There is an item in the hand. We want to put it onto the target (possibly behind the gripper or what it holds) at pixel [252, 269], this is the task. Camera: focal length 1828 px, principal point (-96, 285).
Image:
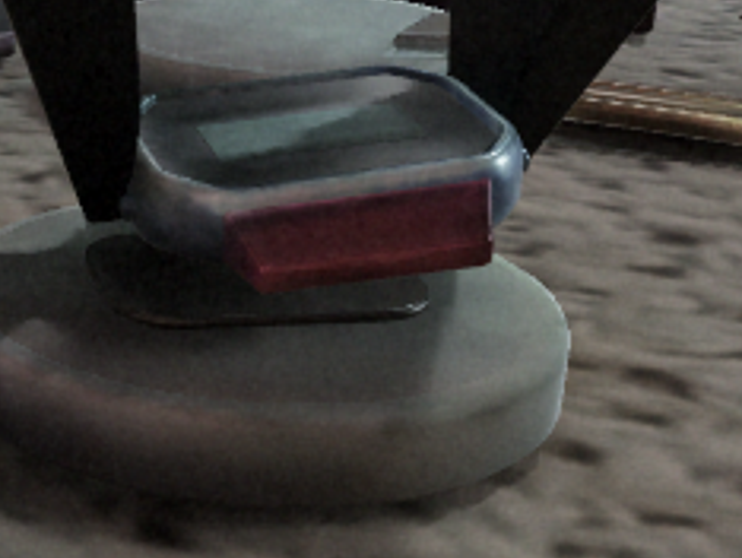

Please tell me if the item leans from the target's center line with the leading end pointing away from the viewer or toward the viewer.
away
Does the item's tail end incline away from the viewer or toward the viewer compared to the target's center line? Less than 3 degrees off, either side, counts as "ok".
toward
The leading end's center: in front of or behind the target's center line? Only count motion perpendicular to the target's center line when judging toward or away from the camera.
behind
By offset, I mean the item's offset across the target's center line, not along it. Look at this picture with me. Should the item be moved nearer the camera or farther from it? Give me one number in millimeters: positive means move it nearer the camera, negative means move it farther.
+6.4 mm
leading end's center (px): (307, 197)
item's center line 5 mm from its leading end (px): (308, 147)
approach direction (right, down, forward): [0.00, 0.93, 0.36]
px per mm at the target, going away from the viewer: 3.7
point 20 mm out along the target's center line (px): (268, 56)
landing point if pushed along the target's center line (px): (303, 249)
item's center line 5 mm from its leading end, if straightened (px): (312, 146)
